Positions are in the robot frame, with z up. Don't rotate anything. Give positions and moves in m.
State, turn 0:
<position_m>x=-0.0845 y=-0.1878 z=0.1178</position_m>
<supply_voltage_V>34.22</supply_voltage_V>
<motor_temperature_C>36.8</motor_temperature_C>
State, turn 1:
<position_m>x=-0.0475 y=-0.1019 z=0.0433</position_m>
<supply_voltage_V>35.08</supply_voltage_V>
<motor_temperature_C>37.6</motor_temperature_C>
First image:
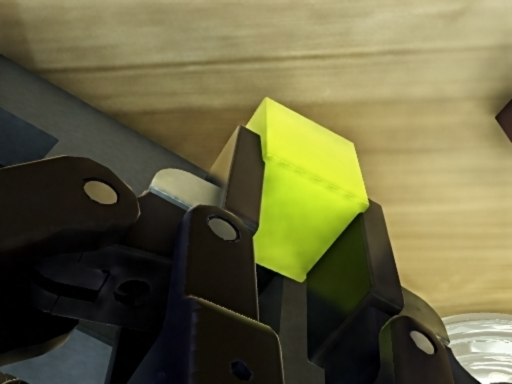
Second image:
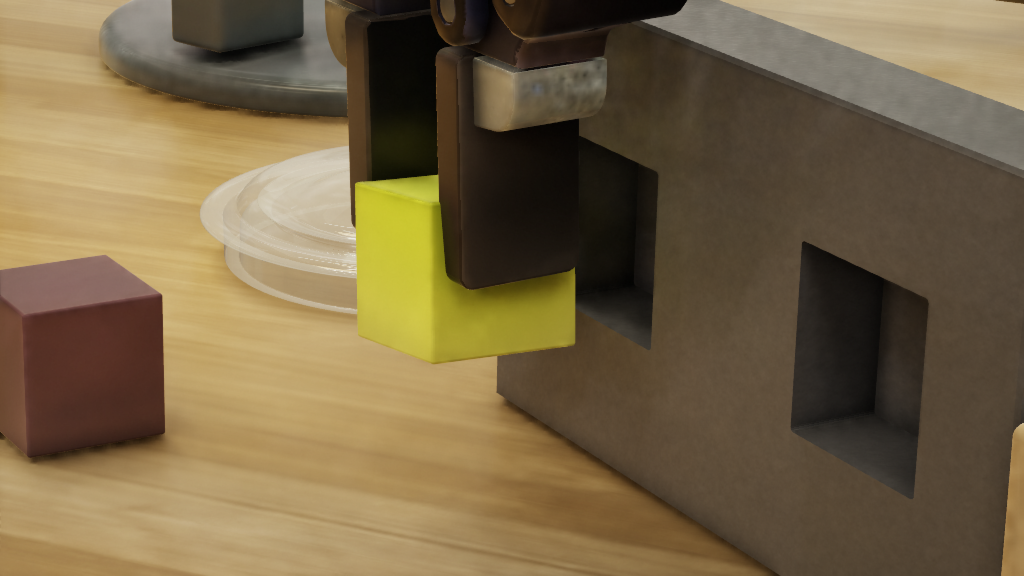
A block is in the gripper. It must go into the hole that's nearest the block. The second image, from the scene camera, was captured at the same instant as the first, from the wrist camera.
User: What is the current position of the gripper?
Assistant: x=-0.0475 y=-0.1019 z=0.0433
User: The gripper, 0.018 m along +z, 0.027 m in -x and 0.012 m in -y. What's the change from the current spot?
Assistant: x=-0.0270 y=-0.0120 z=0.0180
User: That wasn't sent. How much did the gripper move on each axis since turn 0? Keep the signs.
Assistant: x=0.0370 y=0.0859 z=-0.0745
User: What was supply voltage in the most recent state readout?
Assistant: 35.08 V
